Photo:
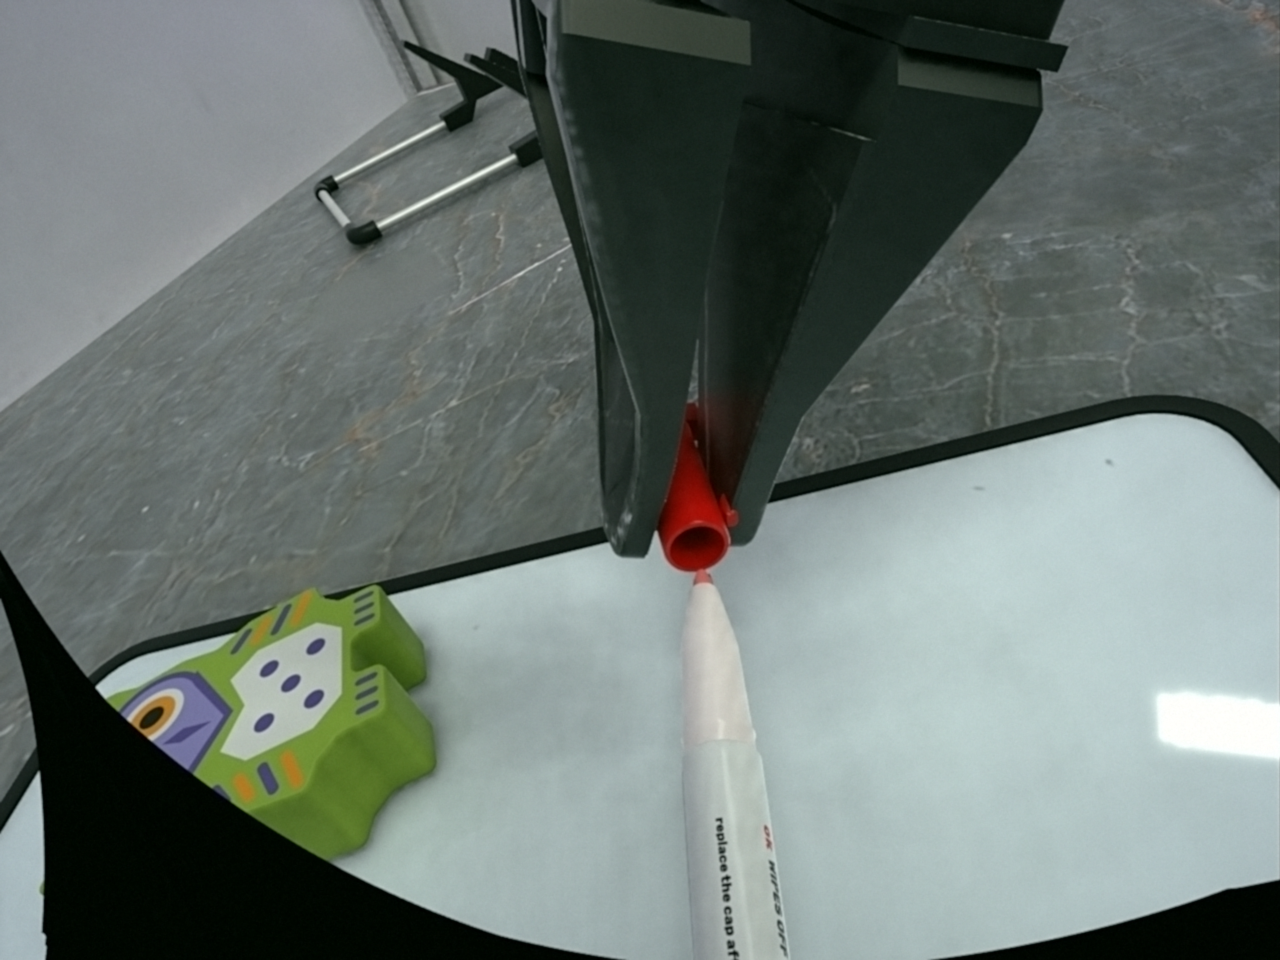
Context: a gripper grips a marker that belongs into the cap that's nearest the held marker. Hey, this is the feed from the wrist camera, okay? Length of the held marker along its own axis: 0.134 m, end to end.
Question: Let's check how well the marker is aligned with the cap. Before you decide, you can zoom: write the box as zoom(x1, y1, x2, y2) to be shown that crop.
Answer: zoom(620, 420, 900, 700)
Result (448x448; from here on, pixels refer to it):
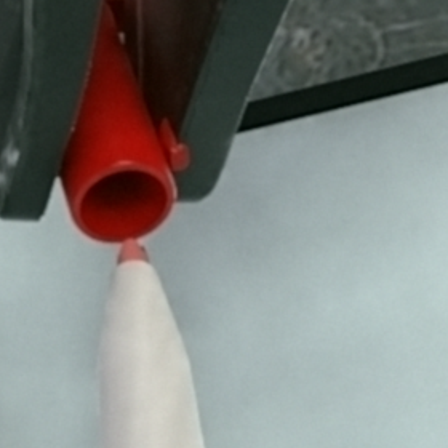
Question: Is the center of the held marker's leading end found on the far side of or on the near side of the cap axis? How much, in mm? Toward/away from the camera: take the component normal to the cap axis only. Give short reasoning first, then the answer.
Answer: Leading end at [131, 242], cap at [123, 204]
Gap along the axis ≈ 3.3 mm
Pushed straight in, it lands at [123, 219]
Its miss has a component of 13.8 px to the far side
Scale that way ≈ 7.44 px/mm
Offset = 13.8 / 7.44 = 1.9 mm
Answer: far side, 1.9 mm
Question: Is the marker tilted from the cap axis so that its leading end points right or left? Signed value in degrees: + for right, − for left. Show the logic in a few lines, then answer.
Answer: Leading end at [131, 242]
20 mm back along its center line: [148, 412]
If it were straight, that would be at [183, 402]
The difference has a component of 36.5 px left
At about 11.79 px/mm, that's 36.5 / 11.79 = 3.1 mm
Its tail end leans asin(3.1 / 20) = 9° that way, so its leading end points right
Answer: 9
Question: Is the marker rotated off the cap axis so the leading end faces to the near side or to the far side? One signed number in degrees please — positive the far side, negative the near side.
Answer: -1
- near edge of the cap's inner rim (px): [113, 172]
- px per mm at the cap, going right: 10.3
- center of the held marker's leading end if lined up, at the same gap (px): [131, 227]
